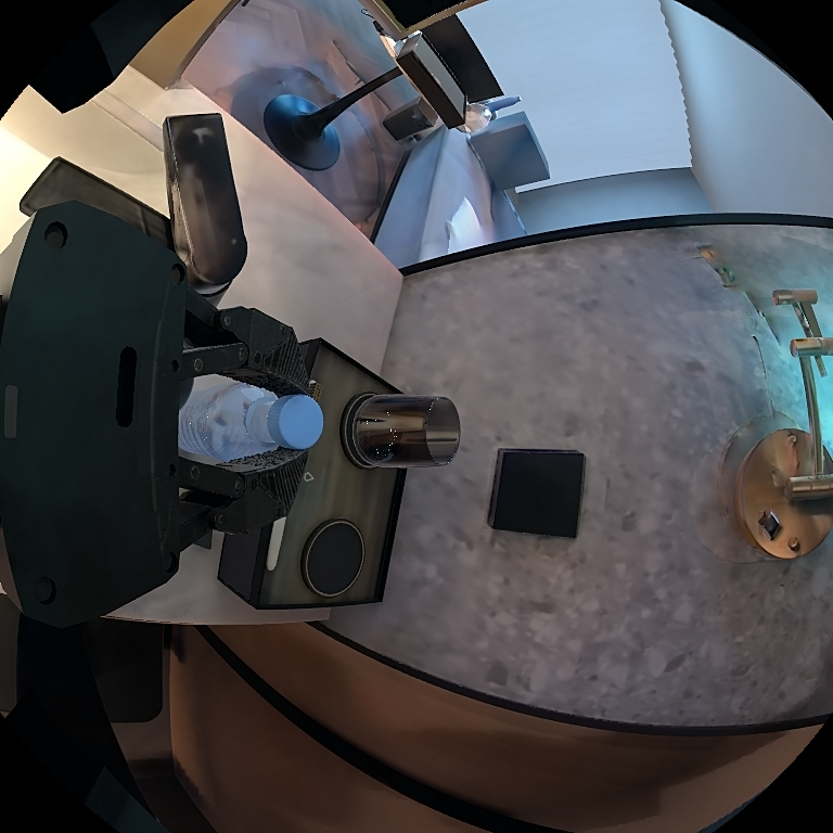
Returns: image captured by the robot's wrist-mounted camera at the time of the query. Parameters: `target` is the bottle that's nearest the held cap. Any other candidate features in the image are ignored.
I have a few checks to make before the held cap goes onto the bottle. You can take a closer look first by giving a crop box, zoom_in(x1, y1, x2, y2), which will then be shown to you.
zoom_in(230, 360, 340, 470)
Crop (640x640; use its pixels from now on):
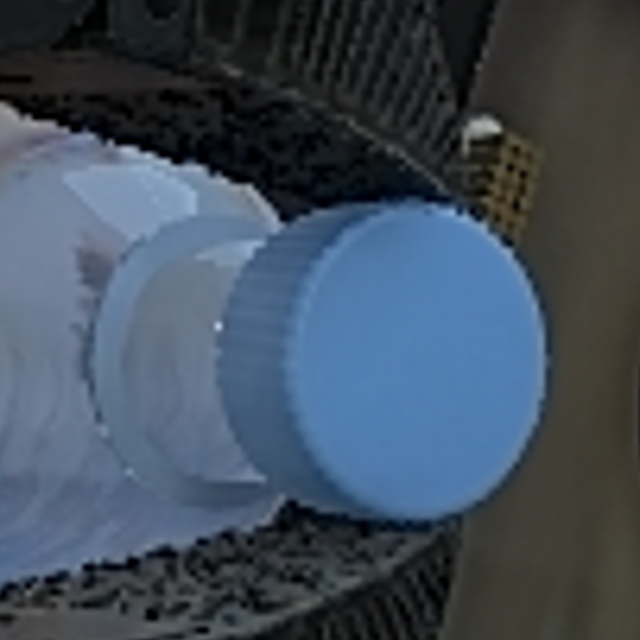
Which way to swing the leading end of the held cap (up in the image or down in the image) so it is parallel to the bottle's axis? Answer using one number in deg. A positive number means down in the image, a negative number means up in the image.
1
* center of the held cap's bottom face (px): [348, 360]
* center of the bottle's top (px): [269, 361]
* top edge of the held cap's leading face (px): [349, 206]
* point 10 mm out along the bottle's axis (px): [322, 360]
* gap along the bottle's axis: 15.2 mm
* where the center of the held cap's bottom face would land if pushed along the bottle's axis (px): [267, 361]
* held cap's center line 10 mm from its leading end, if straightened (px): [407, 360]
